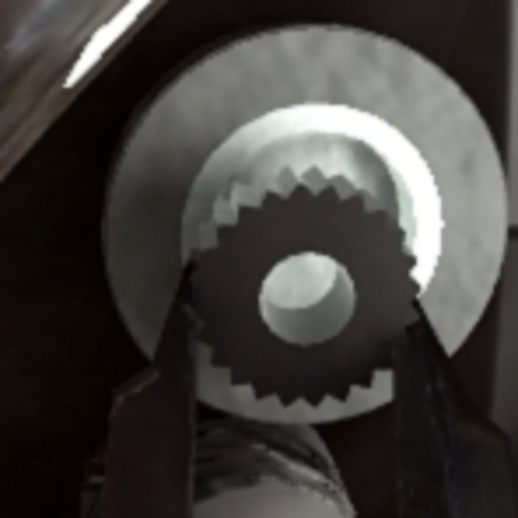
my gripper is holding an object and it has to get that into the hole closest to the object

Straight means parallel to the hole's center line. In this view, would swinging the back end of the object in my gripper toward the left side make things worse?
Yes

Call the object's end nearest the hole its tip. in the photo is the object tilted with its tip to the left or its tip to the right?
right

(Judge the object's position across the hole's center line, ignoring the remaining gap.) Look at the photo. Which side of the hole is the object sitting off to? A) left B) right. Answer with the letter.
A

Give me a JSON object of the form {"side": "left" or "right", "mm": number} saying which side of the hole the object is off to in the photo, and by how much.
{"side": "left", "mm": 7.1}

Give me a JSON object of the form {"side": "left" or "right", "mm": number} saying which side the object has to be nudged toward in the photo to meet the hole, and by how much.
{"side": "right", "mm": 7.1}

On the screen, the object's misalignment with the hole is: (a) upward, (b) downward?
(b) downward

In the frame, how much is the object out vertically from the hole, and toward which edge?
1.3 mm, toward the bottom edge

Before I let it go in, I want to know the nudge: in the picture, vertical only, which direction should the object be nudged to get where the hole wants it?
Up

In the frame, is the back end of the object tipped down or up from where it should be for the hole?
up

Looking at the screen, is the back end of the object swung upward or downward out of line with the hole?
upward
